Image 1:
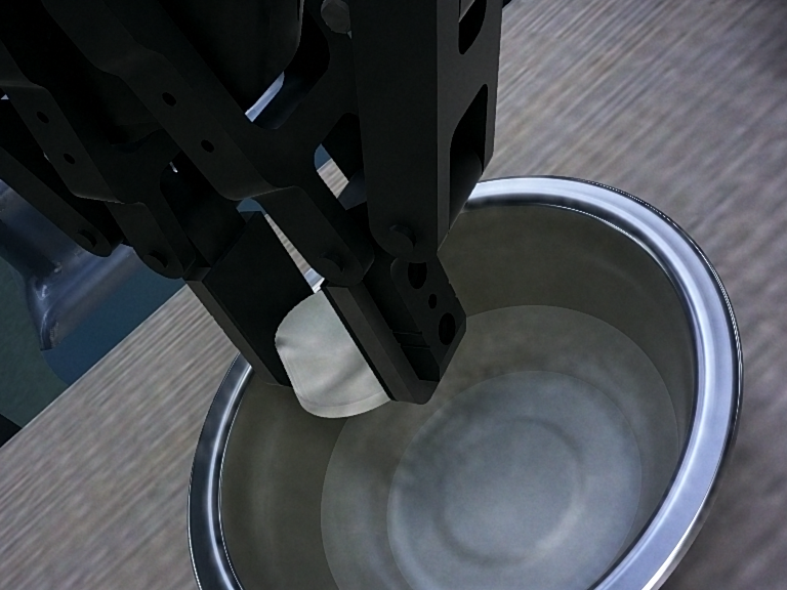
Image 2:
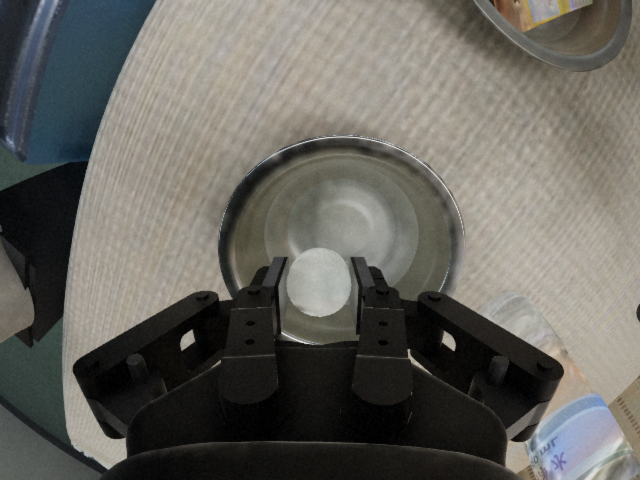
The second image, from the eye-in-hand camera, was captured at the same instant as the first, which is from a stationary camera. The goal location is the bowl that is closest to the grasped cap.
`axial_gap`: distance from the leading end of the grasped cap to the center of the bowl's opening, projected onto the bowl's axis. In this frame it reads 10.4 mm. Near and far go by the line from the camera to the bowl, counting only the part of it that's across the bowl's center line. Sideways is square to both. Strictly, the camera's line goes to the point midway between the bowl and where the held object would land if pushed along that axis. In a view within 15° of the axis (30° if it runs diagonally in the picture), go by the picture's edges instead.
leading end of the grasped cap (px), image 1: (360, 372)
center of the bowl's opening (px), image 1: (426, 396)
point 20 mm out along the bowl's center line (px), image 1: (384, 347)
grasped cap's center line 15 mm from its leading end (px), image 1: (337, 319)
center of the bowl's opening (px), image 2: (342, 266)
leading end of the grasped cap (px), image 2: (319, 278)
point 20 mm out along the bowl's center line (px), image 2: (343, 287)
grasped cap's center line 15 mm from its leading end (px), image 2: (318, 285)
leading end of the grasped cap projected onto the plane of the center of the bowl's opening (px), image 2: (319, 268)
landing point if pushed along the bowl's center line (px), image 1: (382, 395)

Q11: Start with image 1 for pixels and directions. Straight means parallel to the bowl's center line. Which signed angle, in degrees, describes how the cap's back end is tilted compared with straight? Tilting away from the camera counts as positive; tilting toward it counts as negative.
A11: +9.2°

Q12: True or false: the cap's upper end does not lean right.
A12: false

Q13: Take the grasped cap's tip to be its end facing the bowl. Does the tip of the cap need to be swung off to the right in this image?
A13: Yes.

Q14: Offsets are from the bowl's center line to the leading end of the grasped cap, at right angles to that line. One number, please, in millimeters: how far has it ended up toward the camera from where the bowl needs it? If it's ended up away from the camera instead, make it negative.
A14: -9.6 mm
